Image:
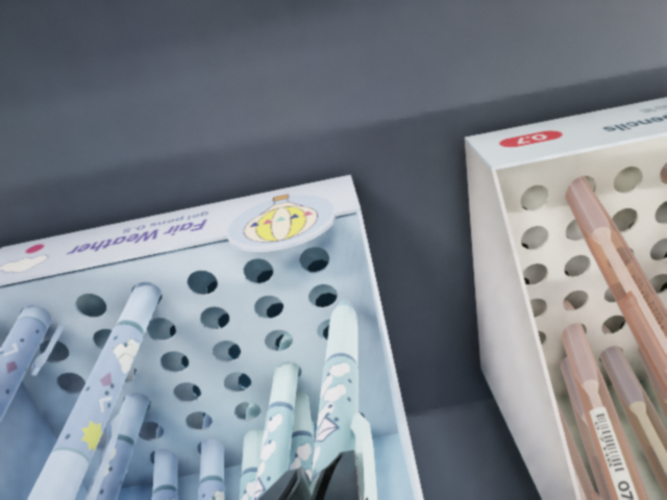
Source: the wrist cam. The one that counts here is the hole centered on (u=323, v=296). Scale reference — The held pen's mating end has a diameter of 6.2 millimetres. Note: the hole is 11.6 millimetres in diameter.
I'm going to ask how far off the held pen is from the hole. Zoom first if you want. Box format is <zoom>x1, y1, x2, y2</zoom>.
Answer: <zoom>280, 260, 410, 390</zoom>
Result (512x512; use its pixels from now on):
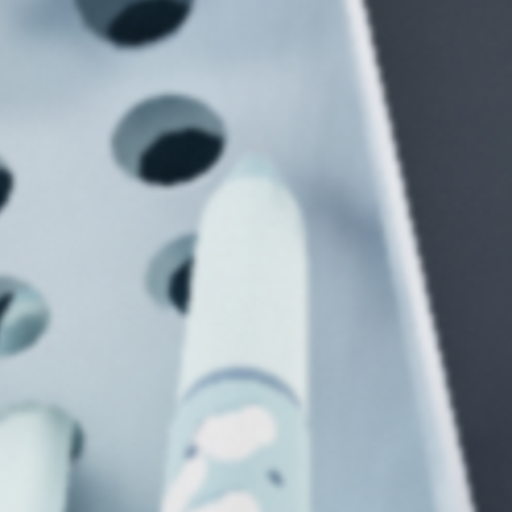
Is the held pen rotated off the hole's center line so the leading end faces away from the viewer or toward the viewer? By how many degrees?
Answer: 10° away
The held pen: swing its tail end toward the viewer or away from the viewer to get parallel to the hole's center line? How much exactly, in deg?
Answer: 10° away
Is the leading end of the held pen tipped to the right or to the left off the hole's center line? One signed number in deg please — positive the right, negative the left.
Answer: 7
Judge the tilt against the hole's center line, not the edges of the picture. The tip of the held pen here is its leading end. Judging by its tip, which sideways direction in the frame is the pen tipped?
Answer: Right
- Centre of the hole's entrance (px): [169, 143]
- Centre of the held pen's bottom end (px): [255, 160]
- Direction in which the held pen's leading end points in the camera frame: [0.04, -0.34, 0.94]
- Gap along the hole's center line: 3.5 mm
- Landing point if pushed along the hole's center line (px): [251, 141]
